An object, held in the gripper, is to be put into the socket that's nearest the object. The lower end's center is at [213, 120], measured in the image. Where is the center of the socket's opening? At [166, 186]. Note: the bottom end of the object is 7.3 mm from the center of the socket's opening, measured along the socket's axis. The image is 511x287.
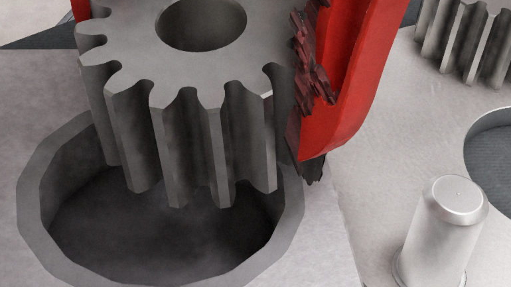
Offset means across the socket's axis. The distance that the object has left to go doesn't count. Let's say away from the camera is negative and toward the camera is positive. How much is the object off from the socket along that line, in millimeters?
-11.0 mm
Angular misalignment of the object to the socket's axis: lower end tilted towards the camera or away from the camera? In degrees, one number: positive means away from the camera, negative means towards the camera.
5.7
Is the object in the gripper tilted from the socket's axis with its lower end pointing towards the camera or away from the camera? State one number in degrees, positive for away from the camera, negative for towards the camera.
5.7
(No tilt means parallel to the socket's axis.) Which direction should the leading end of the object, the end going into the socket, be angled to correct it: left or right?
left
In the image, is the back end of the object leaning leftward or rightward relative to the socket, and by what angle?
Leftward, 8.7°
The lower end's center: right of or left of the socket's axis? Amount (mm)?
Right, 7.7 mm
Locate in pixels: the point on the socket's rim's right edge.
[285, 191]
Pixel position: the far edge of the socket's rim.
[175, 107]
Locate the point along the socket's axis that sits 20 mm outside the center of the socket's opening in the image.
[171, 106]
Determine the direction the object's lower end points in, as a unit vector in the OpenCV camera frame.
[-0.05, 0.73, 0.68]
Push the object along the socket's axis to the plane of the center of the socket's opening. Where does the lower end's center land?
[211, 147]
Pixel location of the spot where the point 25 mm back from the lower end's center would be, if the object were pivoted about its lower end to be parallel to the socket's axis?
[224, 15]
